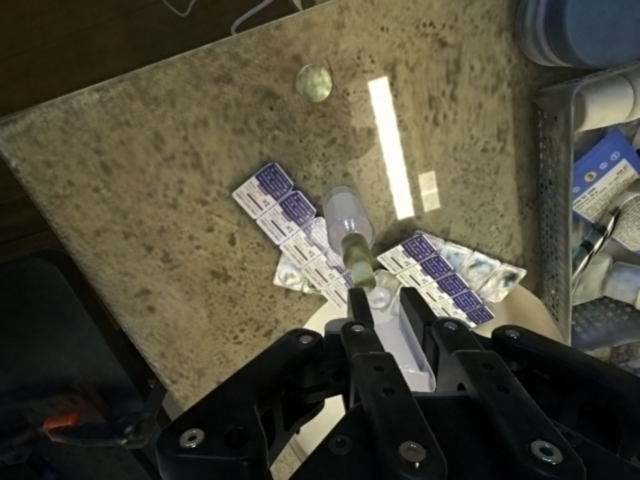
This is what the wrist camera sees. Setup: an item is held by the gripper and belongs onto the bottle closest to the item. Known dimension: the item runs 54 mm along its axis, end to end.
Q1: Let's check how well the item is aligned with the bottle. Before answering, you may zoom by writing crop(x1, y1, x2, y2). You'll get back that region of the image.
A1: crop(300, 240, 450, 390)
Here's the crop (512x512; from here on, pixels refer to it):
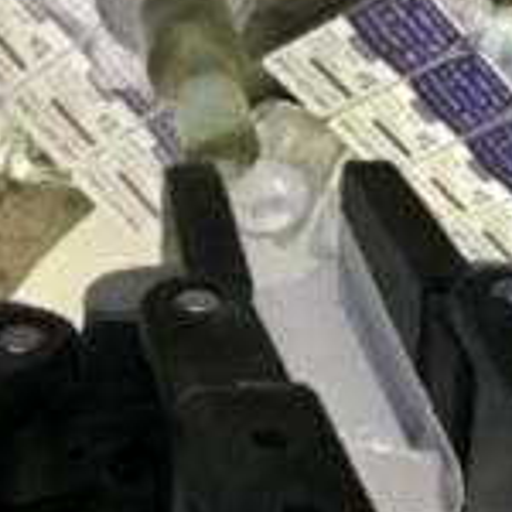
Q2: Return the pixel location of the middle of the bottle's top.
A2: (223, 154)
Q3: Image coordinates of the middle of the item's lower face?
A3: (266, 225)
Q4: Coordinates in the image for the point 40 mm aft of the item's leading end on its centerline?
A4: (335, 412)
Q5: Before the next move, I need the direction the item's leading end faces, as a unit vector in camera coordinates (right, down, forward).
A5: [-0.04, -0.35, 0.94]
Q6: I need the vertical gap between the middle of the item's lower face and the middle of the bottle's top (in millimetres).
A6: 17.4 mm
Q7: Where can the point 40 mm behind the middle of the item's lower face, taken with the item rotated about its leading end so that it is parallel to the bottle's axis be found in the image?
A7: (331, 436)
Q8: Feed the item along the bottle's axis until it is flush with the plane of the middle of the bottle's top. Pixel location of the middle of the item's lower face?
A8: (245, 158)
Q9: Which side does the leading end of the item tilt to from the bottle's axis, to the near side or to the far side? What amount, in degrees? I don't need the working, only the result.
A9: Far side, 5°
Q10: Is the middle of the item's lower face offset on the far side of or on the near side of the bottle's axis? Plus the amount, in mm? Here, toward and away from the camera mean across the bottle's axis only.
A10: Far side, 1.8 mm
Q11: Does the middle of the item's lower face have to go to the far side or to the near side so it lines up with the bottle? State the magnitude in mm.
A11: Near side, 1.8 mm
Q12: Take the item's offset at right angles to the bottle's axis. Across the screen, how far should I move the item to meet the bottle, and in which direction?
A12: 3.2 mm to the left
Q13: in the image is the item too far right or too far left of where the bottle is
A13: too far right
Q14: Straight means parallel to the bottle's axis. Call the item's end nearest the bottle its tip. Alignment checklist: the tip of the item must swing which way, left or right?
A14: right
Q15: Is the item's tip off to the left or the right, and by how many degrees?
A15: The left, 2°
